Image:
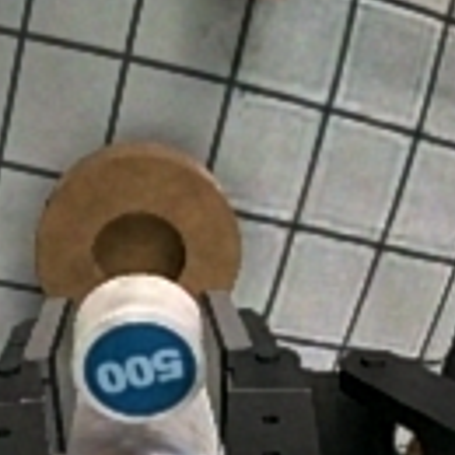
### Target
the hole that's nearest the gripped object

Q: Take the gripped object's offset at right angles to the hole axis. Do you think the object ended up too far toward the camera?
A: Yes
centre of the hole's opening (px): [138, 257]
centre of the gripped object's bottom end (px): [138, 333]
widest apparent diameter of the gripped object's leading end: 129 px
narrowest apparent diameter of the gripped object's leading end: 111 px
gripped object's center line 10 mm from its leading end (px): [139, 354]
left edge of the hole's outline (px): [90, 259]
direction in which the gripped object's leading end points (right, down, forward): [-0.04, -0.27, 0.96]
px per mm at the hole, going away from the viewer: 2.7
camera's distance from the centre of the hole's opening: 22.5 cm
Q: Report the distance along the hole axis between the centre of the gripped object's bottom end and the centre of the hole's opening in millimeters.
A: Can't tell exactly at this size: probably 67 to 90 mm. A closer look would settle it.
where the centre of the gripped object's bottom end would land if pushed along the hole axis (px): [133, 234]
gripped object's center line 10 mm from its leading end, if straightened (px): [139, 354]
